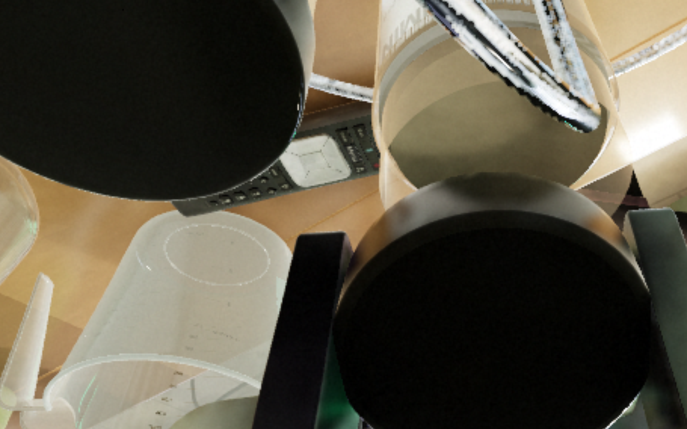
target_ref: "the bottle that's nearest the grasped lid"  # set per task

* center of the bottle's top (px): [500, 137]
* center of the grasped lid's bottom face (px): [492, 303]
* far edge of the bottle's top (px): [508, 211]
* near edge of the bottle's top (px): [489, 41]
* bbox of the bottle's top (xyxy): [389, 42, 607, 211]
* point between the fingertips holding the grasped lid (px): [488, 252]
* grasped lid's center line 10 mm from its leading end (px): [496, 346]
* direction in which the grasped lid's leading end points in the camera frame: [-0.06, -0.46, 0.89]
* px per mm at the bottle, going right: 5.9
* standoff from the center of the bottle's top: 25.1 mm
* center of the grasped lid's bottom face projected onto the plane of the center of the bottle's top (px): [479, 189]
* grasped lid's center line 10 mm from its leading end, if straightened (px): [499, 361]
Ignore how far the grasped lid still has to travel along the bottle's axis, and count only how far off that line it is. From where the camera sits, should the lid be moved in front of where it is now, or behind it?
in front
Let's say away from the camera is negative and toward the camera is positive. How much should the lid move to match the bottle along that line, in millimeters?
+11.6 mm
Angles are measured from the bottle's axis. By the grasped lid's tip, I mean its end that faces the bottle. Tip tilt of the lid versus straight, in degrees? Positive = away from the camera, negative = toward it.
+18°
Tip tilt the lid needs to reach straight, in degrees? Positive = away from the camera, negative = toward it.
-18°
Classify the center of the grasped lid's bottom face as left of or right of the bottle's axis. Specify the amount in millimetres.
4.7 mm left
